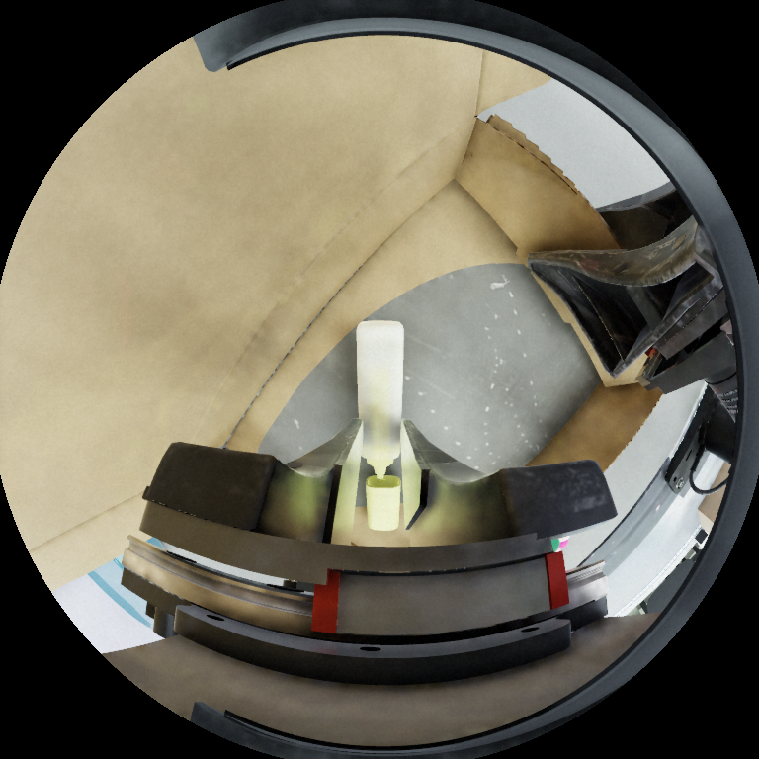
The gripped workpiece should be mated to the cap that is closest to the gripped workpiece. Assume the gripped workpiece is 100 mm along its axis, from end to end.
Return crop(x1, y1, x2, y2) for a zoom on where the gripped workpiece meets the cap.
crop(340, 420, 440, 520)
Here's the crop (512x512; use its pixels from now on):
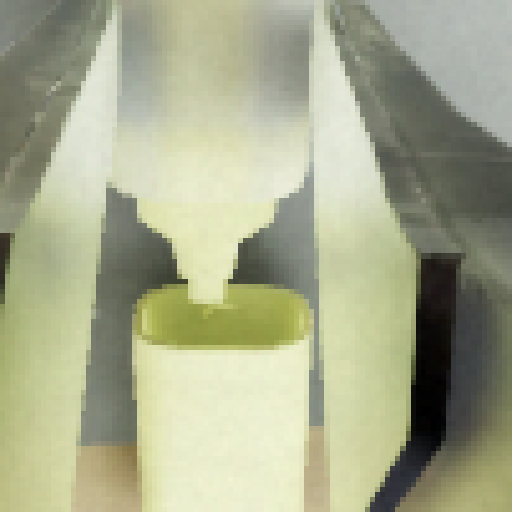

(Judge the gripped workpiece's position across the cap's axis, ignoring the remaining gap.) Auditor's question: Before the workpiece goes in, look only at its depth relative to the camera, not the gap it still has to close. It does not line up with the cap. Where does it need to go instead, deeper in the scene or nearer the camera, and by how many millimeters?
Deeper in the scene, 5.9 mm

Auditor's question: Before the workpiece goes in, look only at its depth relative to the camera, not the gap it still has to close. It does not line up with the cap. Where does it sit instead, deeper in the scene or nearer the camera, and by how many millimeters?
Nearer the camera, 5.9 mm

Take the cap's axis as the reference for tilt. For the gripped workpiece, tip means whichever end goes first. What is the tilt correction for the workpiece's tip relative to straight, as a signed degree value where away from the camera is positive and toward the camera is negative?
-9.8°

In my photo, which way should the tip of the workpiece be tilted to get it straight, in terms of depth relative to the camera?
Toward the camera

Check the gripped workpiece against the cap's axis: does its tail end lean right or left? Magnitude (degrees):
Right, 0.5°
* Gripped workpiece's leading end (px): (206, 299)
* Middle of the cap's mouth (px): (222, 316)
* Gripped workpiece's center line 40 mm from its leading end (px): (206, 41)
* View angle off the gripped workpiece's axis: 45.5°
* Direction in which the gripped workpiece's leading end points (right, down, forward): [0.00, 0.92, 0.40]
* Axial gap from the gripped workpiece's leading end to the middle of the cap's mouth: 7.1 mm
